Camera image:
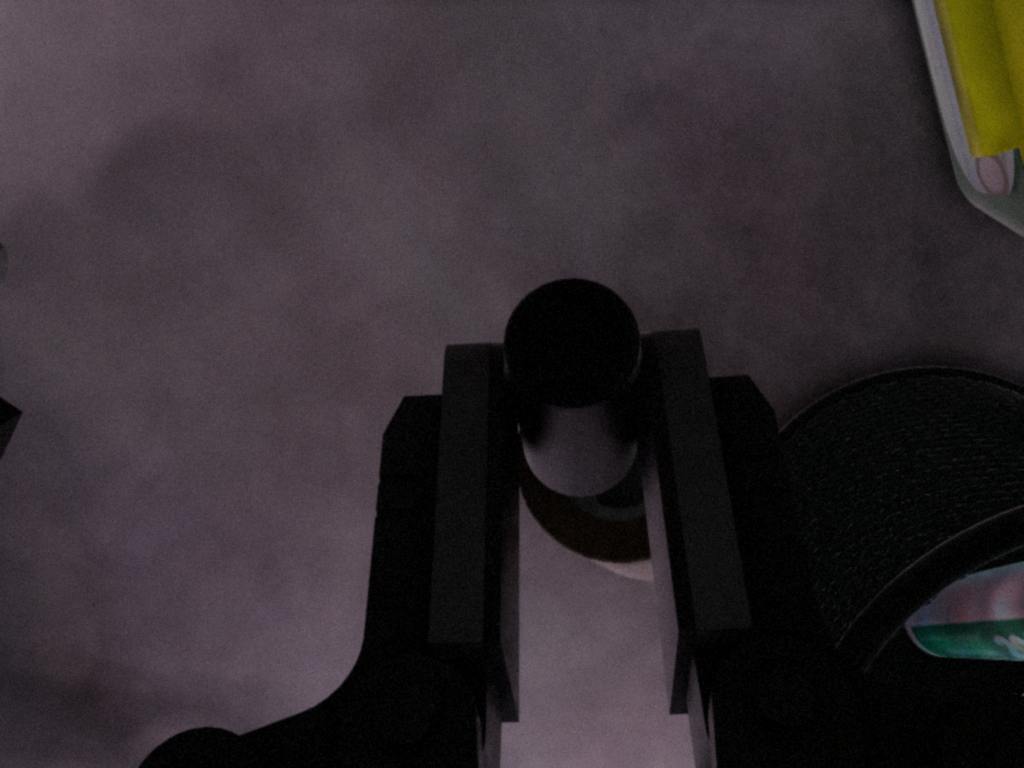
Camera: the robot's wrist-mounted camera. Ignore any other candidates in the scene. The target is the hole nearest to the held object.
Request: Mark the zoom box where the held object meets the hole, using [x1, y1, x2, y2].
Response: [380, 310, 770, 700]
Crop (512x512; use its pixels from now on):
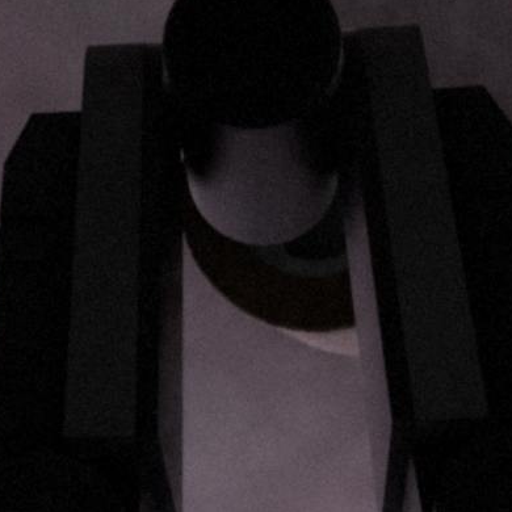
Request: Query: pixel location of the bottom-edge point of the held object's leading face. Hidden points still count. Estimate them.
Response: (263, 246)
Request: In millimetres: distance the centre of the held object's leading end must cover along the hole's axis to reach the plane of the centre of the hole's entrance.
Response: Hard to tell from nearly end-on: about 18 to 36 mm. A side view would help.
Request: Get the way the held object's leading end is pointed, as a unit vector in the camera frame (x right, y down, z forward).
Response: [0.08, 0.28, 0.96]
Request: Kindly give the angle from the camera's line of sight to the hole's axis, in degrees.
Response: 13
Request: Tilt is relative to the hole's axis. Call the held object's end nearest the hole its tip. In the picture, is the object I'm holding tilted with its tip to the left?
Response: Yes
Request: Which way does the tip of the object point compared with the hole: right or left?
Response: Left
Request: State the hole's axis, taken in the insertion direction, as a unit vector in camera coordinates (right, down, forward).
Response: [0.24, 0.24, 0.94]
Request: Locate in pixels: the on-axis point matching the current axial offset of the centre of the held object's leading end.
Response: (284, 150)
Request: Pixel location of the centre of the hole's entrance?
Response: (314, 187)
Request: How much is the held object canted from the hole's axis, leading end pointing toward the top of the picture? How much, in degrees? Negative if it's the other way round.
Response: -2
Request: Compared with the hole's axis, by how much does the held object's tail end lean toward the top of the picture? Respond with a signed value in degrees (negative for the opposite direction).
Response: 2
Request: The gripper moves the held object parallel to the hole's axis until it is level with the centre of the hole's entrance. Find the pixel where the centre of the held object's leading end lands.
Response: (295, 206)
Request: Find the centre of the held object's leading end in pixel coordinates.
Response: (262, 171)
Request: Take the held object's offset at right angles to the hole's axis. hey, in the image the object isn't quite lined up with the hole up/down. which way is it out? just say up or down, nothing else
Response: down
